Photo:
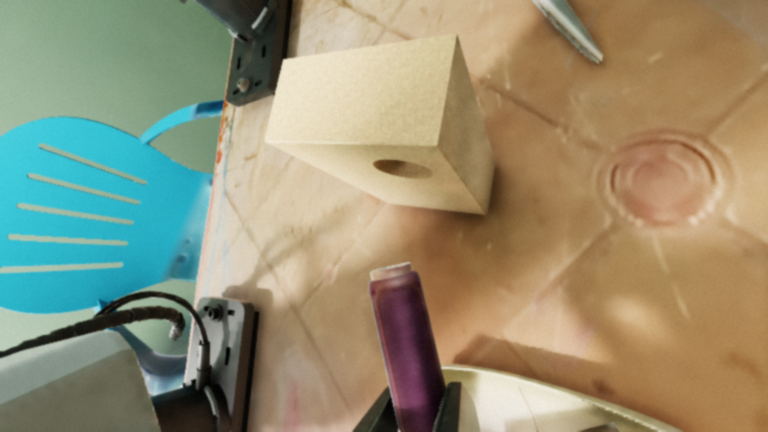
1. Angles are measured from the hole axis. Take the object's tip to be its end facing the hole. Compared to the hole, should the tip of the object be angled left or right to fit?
Right.
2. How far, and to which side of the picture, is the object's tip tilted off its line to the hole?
23.6° to the left
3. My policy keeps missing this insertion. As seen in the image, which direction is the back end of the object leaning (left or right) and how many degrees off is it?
Right, 23.6 degrees
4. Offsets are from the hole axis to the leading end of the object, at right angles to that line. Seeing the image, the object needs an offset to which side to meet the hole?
The left
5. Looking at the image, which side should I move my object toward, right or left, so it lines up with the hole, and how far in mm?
Left, 2.0 mm
